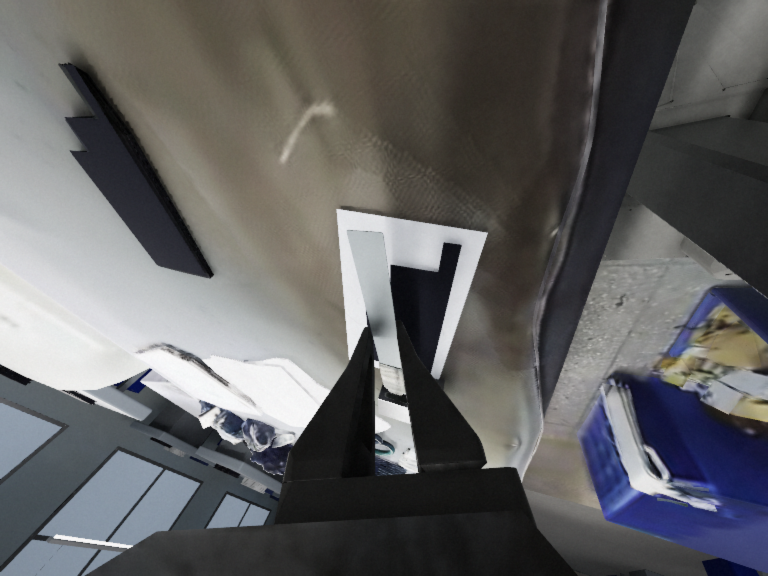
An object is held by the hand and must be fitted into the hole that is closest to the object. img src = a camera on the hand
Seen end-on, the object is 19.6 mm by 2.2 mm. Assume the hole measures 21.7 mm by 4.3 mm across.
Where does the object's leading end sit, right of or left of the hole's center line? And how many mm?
2.0 mm left

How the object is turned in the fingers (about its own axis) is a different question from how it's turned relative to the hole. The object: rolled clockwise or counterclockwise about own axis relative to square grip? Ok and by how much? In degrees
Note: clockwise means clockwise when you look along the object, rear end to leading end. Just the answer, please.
23° clockwise

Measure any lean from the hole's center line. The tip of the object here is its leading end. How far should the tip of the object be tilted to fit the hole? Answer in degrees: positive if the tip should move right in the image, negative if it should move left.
-7°

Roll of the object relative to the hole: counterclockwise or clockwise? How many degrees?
3° clockwise

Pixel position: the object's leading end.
(395, 393)

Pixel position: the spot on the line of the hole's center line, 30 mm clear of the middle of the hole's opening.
(399, 381)

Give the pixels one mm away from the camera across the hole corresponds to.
1.2

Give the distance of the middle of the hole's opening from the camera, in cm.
22.5 cm

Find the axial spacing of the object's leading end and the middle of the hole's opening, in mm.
9.1

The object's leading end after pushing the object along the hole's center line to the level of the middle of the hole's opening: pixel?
(395, 397)

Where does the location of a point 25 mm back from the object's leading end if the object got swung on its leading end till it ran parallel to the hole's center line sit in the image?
(396, 378)

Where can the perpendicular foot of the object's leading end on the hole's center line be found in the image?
(398, 393)
